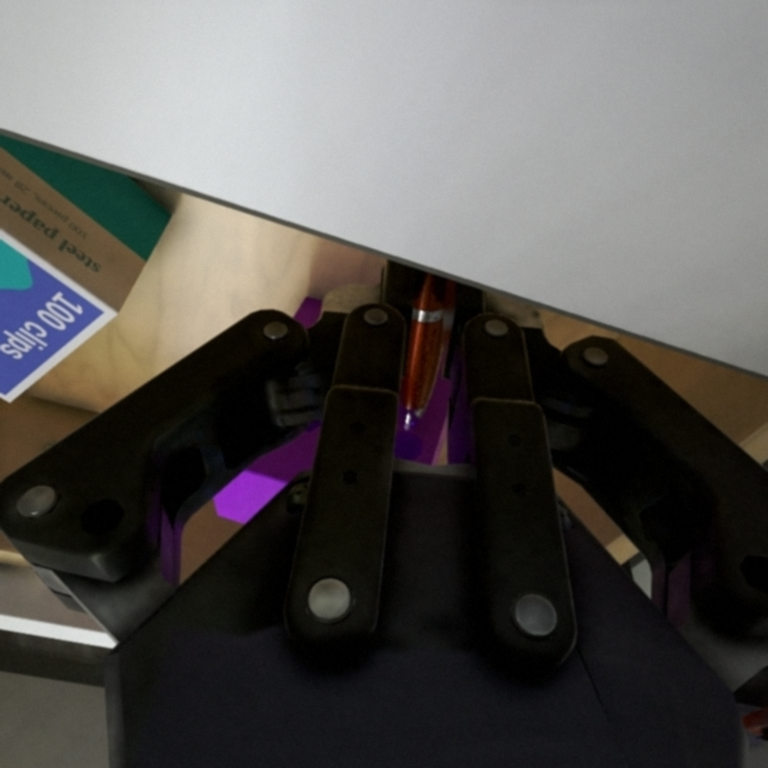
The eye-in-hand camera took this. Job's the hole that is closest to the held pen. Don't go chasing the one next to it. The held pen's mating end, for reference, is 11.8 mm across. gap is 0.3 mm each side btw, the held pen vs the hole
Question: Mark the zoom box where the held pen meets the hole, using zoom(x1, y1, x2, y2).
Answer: zoom(340, 330, 520, 510)
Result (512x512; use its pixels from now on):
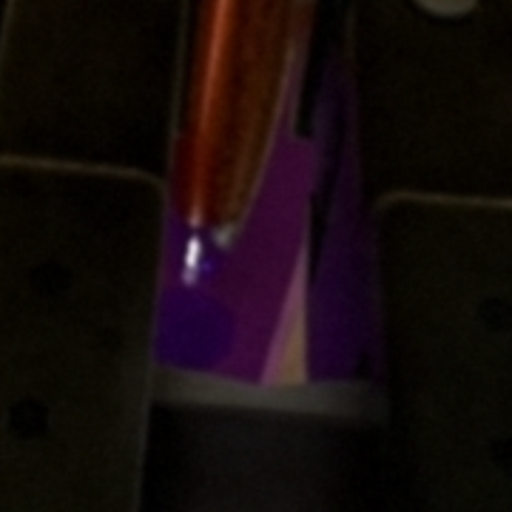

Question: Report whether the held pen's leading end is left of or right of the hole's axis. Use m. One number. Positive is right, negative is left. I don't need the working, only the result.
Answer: 0.0006

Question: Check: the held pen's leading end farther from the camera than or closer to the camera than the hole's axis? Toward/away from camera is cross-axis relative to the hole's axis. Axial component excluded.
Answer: farther
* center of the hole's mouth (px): (183, 329)
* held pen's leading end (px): (196, 276)
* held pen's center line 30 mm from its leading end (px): (222, 102)
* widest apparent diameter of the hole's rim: 104 px
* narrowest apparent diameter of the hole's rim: 83 px
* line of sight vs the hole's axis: 37 degrees
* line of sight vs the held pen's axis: 38 degrees
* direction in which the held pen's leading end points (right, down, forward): [-0.06, 0.67, 0.74]
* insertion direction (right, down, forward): [-0.06, 0.68, 0.73]
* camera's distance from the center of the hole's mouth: 20.8 cm
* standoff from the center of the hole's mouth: 0.0045 m
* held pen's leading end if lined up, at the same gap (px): (186, 306)
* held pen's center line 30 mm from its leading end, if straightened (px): (222, 99)
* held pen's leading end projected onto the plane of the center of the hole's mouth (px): (192, 300)
